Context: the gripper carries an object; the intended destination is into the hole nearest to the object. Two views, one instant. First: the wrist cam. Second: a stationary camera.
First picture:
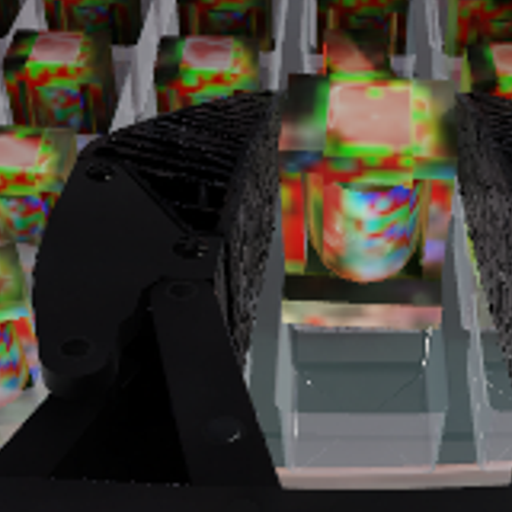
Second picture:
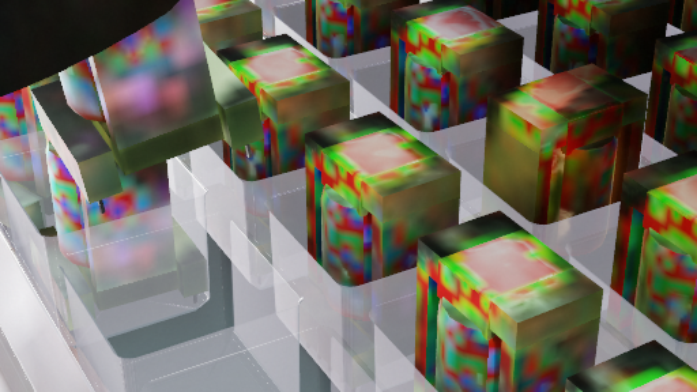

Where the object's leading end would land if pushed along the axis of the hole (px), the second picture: [167, 280]
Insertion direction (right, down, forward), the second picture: [0.01, 0.85, 0.52]
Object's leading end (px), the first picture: [363, 272]

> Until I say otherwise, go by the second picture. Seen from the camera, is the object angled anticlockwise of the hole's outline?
No

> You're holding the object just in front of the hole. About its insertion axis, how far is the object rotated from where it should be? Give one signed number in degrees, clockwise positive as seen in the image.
+2°
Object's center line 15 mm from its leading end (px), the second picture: [139, 89]

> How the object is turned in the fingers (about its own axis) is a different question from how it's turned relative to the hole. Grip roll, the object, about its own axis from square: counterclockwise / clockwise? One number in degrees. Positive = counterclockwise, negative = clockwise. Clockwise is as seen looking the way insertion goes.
-2

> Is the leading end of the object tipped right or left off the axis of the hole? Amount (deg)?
Right, 8°
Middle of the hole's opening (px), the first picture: [362, 346]
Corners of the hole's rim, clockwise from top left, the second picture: [54, 257], [227, 208], [308, 301], [120, 362]
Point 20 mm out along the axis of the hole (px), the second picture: [171, 197]
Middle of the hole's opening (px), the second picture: [178, 279]
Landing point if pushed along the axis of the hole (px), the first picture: [360, 353]

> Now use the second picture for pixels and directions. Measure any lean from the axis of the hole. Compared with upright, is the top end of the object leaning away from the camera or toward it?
toward

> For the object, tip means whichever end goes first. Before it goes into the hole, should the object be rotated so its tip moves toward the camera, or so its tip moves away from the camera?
It should be rotated so its tip moves toward the camera.
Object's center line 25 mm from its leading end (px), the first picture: [365, 204]
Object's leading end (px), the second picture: [155, 154]
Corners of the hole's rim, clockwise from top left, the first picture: [282, 284], [439, 286], [451, 412], [274, 411]

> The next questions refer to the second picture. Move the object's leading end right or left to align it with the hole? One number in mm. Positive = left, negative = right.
-2.2

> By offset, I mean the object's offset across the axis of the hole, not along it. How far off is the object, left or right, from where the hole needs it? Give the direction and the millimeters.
2.2 mm left

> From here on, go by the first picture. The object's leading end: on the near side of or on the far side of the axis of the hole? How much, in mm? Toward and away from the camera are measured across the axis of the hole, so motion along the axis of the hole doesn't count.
Near side, 2.2 mm

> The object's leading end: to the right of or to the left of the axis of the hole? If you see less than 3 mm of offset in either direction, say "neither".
neither

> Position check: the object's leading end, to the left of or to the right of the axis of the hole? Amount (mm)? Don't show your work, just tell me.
Left, 0.5 mm
